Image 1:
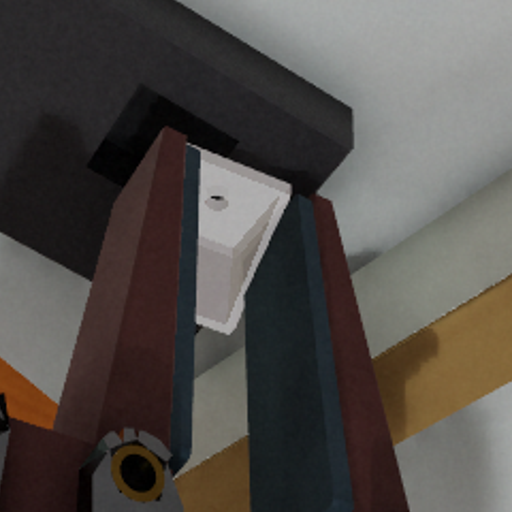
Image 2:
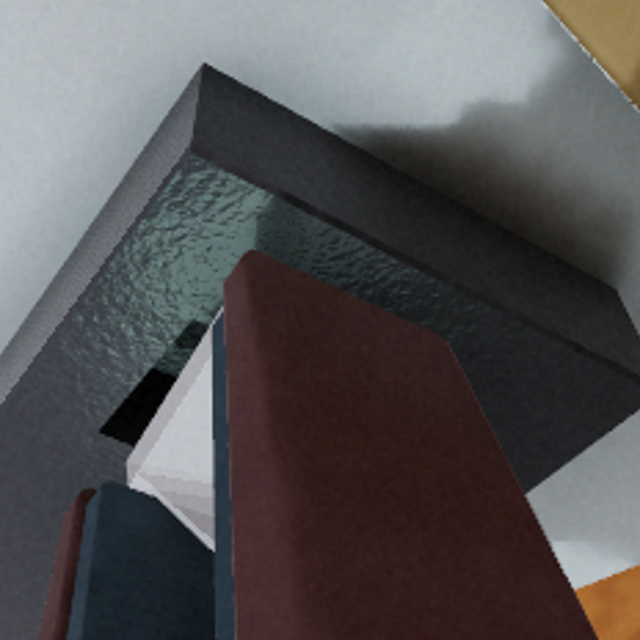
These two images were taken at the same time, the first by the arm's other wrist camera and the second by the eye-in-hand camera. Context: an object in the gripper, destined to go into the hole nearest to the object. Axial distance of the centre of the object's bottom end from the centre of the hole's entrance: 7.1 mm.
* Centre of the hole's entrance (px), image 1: (160, 154)
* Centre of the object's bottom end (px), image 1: (213, 198)
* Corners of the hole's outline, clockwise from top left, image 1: (140, 83), (239, 141), (179, 220), (85, 166)
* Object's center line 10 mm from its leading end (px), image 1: (208, 241)
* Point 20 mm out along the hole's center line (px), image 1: (139, 216)
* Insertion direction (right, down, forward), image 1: [0.11, -0.46, 0.88]
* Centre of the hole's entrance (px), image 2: (232, 416)
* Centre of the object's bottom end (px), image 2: (274, 405)
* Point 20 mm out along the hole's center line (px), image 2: (222, 606)
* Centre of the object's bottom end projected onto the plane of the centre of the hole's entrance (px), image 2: (274, 348)
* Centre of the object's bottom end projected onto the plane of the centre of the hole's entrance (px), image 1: (218, 177)
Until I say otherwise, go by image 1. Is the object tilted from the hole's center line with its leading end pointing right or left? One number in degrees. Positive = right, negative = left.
-6
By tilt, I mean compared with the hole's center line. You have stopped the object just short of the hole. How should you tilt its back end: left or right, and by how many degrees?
Left, 6°
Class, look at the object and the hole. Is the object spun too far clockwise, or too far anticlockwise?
anticlockwise
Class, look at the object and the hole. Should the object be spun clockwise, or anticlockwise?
clockwise
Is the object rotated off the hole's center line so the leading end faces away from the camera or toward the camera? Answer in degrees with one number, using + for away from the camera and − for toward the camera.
-13
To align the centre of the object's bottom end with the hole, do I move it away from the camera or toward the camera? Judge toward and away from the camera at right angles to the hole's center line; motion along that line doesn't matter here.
Toward
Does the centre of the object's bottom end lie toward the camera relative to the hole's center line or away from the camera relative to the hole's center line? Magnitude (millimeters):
Away, 1.6 mm
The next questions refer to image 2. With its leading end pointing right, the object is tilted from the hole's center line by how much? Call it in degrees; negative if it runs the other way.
-14
